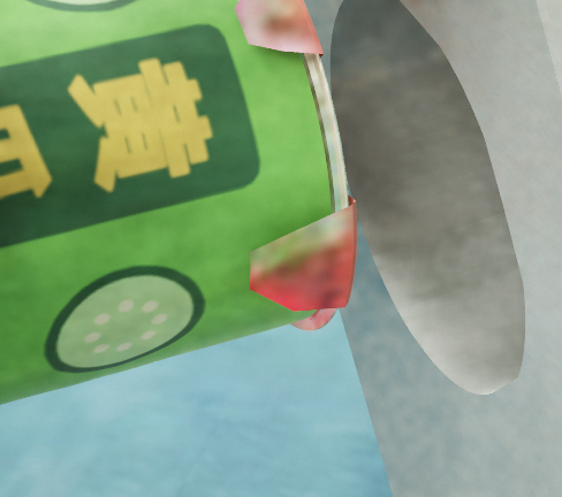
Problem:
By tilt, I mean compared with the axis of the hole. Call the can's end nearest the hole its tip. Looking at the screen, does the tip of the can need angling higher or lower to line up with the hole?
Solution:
Higher
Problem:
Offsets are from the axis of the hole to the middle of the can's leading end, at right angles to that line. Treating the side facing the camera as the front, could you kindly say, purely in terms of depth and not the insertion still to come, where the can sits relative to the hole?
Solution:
In front of it
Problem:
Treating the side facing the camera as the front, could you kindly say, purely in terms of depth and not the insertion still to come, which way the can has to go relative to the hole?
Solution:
Toward the back
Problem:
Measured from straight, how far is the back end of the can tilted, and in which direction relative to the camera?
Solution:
3°, toward the camera
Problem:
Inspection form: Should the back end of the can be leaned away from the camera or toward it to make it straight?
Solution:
The back end should be leaned 3° away from the camera.
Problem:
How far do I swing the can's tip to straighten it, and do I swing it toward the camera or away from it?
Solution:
3°, toward the camera
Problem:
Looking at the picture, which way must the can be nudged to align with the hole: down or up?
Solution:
Down
